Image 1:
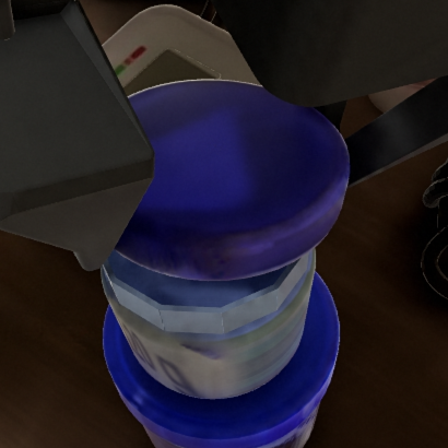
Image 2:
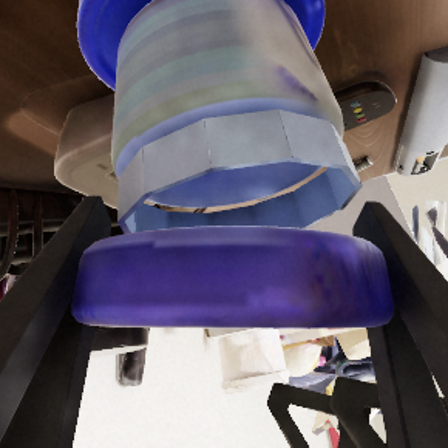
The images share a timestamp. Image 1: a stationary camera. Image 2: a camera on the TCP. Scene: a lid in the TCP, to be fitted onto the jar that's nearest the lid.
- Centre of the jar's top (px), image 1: x=201, y=218
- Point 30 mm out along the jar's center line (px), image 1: x=189, y=120
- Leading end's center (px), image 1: x=212, y=195
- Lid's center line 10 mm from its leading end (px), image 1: x=213, y=158
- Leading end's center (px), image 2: x=232, y=247
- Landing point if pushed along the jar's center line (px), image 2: x=227, y=217
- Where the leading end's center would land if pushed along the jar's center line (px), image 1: x=213, y=212

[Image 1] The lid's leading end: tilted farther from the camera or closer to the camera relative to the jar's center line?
Closer
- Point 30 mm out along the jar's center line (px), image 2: x=274, y=388

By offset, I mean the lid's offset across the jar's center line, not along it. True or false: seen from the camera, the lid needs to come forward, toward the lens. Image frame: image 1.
True
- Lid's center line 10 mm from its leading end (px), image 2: x=232, y=302

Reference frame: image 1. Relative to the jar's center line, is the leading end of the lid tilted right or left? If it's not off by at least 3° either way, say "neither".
Left

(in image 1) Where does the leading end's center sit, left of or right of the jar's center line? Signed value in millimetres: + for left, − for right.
-3.0

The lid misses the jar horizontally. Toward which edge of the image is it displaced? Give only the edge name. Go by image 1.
right
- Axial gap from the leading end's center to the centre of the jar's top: 6.4 mm
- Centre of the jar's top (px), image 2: x=241, y=214
